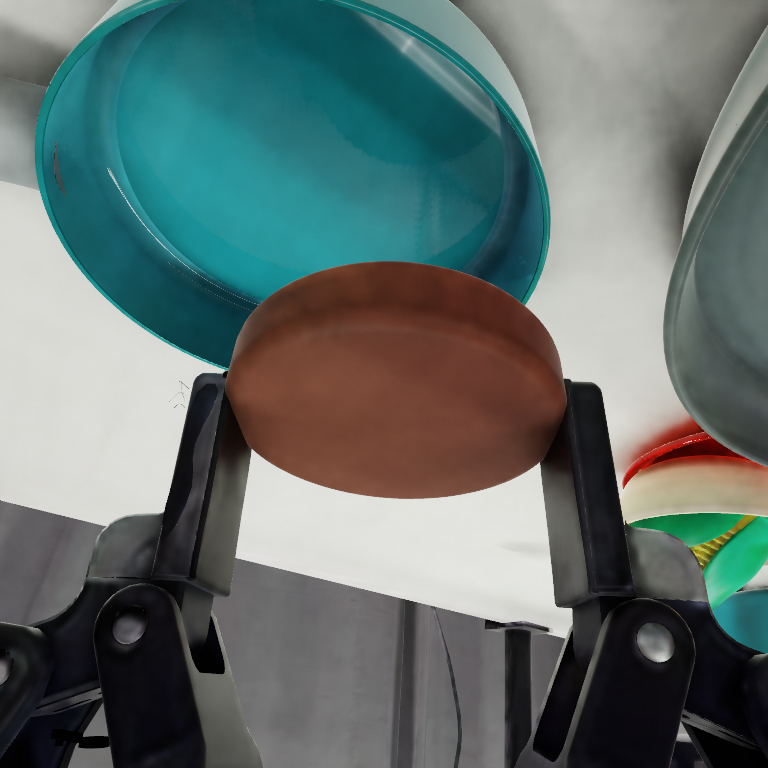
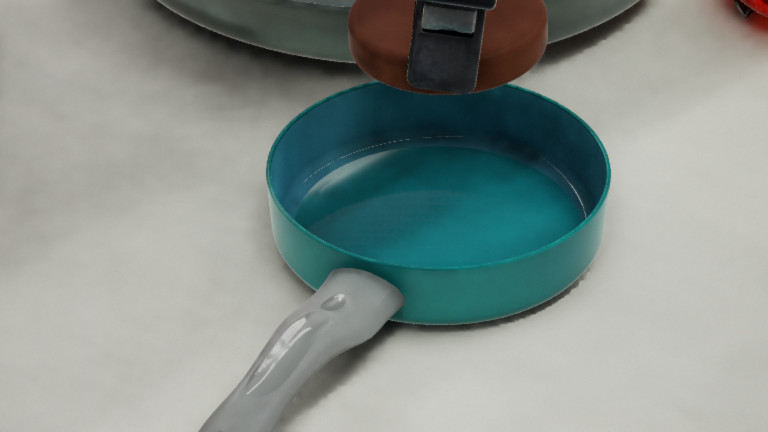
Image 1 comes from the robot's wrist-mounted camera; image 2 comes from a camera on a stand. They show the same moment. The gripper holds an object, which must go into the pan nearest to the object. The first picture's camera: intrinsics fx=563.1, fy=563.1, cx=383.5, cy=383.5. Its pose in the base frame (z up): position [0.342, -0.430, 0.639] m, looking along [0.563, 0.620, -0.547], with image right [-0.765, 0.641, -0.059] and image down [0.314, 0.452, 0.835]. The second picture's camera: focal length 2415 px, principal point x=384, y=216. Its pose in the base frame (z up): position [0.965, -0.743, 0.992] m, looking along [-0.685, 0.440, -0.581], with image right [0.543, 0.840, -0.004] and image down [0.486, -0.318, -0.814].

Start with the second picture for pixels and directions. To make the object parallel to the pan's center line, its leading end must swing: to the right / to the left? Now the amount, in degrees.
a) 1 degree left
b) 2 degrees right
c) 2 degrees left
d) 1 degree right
c
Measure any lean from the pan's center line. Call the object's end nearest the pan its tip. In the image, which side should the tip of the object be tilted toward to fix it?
Left
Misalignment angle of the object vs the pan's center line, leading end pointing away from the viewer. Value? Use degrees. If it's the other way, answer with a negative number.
0
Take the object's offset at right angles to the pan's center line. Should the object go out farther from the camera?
No
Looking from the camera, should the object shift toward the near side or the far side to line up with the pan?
Near side
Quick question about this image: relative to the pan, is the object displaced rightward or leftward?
It's displaced rightward.
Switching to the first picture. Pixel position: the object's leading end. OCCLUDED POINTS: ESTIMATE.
x=398, y=375
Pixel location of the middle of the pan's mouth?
x=300, y=258
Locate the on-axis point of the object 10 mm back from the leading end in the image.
x=396, y=417
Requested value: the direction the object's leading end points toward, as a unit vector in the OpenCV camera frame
[0.06, -0.82, 0.58]
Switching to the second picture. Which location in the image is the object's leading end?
x=448, y=45
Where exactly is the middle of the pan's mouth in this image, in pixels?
x=438, y=166
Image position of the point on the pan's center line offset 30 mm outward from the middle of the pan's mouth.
x=439, y=89
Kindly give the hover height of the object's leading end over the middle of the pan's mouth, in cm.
3.16
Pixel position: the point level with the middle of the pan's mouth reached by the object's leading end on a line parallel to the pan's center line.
x=447, y=125
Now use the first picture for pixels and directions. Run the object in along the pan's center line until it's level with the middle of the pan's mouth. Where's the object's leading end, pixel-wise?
x=404, y=264
